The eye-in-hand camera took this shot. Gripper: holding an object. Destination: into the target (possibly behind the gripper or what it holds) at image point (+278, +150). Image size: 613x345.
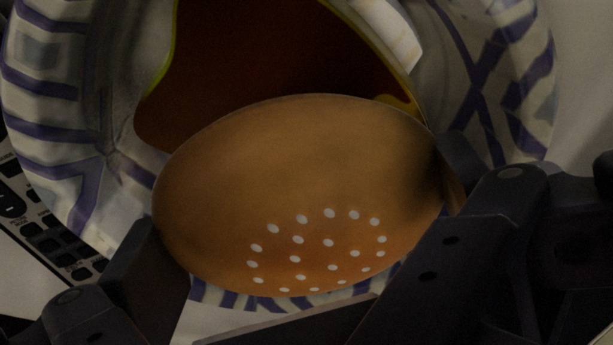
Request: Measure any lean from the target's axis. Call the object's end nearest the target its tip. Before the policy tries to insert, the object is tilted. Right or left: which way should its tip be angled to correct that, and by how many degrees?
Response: Right, 9 degrees
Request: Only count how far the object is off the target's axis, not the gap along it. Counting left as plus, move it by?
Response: 5.9 mm
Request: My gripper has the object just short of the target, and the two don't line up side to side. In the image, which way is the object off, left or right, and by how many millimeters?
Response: Right, 5.9 mm
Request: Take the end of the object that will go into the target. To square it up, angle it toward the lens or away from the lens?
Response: Away from the lens
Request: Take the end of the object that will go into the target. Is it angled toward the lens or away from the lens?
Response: Toward the lens
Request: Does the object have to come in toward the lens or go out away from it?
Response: out
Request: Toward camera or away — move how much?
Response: 2.3 mm away from the camera.
